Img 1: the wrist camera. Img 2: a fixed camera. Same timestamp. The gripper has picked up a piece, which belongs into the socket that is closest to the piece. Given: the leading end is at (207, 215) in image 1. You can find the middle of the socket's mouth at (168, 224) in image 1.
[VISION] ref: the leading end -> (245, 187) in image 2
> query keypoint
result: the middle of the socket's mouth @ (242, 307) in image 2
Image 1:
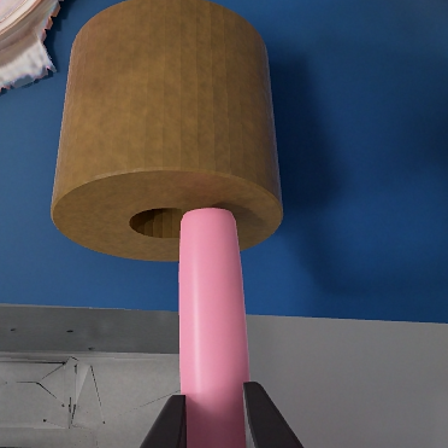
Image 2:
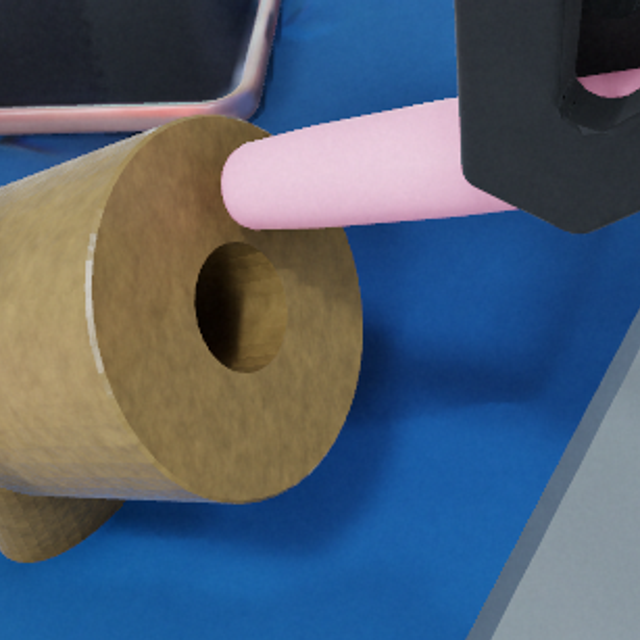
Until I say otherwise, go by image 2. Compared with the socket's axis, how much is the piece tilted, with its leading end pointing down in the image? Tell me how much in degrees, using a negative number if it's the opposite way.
-6.0
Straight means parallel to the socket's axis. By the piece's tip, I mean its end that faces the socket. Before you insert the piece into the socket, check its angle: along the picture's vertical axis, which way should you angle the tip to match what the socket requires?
Down
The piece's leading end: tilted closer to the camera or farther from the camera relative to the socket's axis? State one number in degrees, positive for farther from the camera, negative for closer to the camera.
-4.9
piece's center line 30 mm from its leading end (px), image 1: (214, 363)
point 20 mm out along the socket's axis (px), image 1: (166, 307)
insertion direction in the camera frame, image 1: [-0.01, -0.87, 0.49]
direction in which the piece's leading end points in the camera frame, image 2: [-0.70, -0.02, 0.71]
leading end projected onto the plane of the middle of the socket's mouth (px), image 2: (226, 193)
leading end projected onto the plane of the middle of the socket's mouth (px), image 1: (207, 199)
